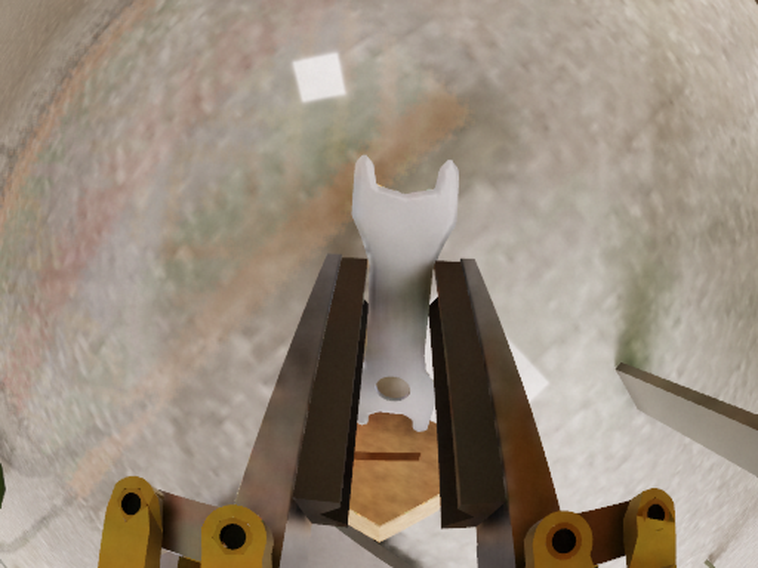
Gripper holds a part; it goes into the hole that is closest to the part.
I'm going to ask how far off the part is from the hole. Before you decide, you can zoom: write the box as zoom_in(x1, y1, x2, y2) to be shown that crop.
zoom_in(180, 110, 600, 530)
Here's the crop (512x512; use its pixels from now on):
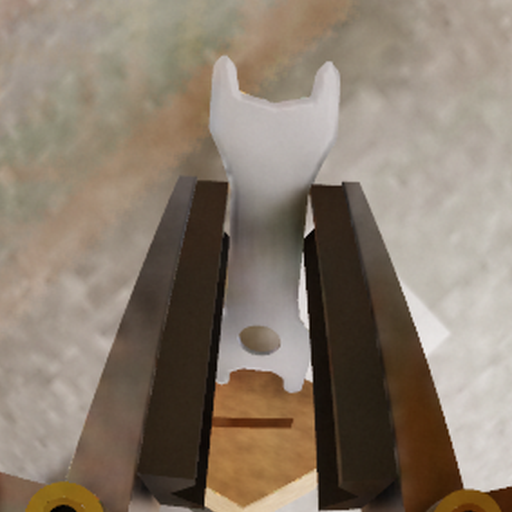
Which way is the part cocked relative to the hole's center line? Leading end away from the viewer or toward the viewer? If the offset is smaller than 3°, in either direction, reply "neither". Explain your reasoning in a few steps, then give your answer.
Leading end at (256, 387)
50 mm back along its center line: (264, 271)
If it were straight, that would be at (261, 289)
The difference has a component of 19.2 px away from the viewer
At about 2.63 px/mm, that's 19.2 / 2.63 = 7.3 mm
Its rear end leans asin(7.3 / 50) = 8° that way, so its leading end points toward the viewer
=> Toward
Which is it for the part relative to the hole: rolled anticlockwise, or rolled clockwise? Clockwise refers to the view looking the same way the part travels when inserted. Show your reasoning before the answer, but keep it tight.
Across its leading end, its midline runs from (215, 382) to (296, 392)
Matched to the hole, that would run from (214, 386) to (296, 388)
So it's rolled about 7° clockwise
=> Clockwise
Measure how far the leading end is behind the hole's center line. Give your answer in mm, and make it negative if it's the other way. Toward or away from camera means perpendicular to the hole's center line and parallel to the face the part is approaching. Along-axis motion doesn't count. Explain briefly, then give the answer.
Leading end at (256, 387), hole at (245, 422)
Gap along the axis ≈ 7.8 mm
Pushed straight in, it lands at (255, 398)
Its miss has a component of 25.1 px away from the viewer
Scale that way ≈ 2.42 px/mm
Offset = 25.1 / 2.42 = 10.4 mm
=> 10.4
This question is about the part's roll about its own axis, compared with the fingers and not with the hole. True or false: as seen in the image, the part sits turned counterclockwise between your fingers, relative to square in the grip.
False
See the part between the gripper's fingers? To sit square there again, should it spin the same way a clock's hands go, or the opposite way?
It should spin the opposite way to a clock's hands, by 6°.
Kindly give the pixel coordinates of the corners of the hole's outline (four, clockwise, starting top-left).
(194, 415), (294, 418), (295, 428), (193, 425)
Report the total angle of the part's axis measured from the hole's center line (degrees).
8°
